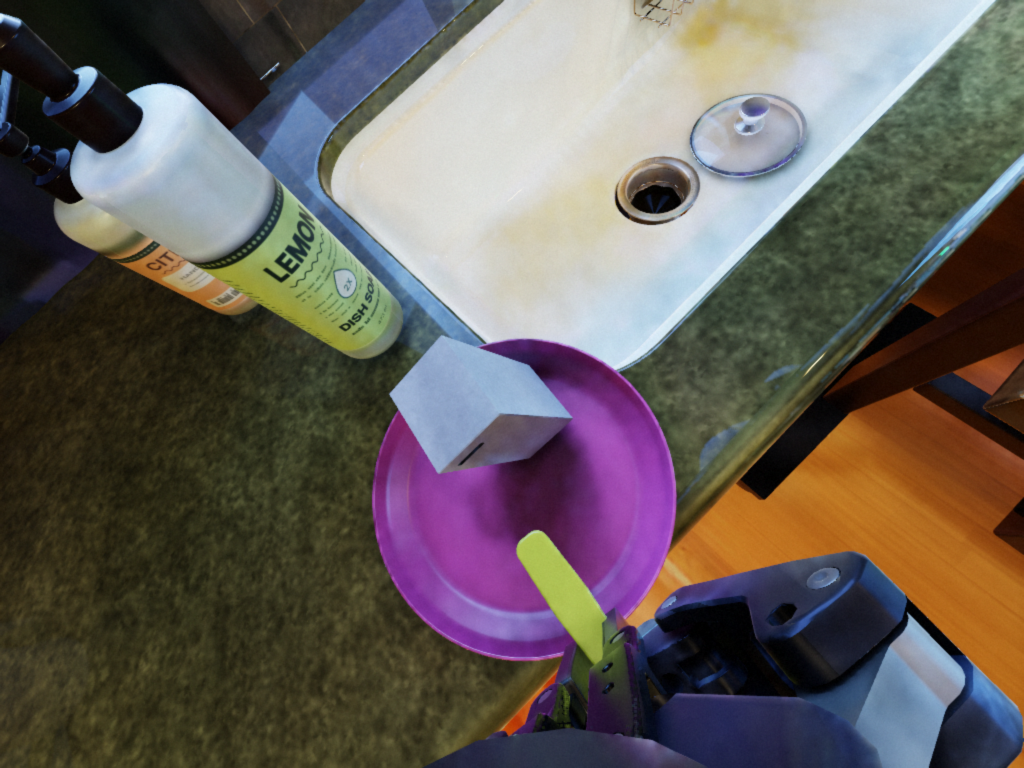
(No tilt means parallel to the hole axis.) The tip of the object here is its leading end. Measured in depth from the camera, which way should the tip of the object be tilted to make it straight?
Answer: Away from the camera
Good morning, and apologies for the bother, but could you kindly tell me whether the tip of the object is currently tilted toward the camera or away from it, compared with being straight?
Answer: Toward
